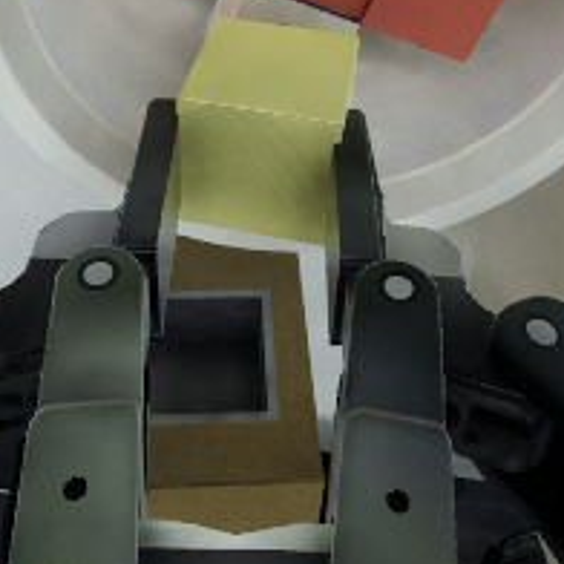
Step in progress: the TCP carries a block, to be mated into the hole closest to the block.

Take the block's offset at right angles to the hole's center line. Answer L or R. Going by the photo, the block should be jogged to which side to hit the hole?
L
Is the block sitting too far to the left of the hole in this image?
No
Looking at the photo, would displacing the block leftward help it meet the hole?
Yes
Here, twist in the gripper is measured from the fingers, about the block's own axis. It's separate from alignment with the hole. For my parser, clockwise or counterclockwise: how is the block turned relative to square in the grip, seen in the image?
clockwise
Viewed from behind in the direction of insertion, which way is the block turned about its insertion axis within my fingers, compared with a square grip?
Clockwise
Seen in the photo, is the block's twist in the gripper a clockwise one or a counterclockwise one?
It's a clockwise twist.
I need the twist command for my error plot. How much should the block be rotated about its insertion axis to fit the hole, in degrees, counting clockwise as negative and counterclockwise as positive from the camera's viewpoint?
15°
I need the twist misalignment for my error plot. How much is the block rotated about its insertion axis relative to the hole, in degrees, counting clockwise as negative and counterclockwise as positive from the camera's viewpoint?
-15°
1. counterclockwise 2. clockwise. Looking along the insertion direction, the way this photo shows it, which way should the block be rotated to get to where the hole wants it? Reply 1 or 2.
1
